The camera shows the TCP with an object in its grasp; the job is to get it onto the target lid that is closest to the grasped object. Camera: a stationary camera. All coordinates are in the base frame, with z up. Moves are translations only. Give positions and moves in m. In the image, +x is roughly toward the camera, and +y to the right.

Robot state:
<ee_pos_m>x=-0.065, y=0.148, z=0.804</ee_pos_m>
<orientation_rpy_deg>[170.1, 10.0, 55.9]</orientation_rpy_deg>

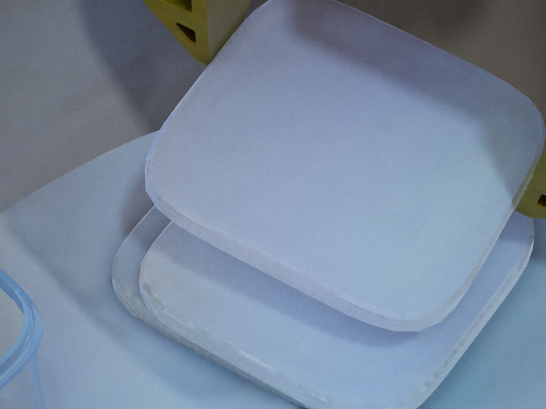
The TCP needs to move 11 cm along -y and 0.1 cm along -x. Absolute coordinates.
x=-0.066, y=0.038, z=0.804
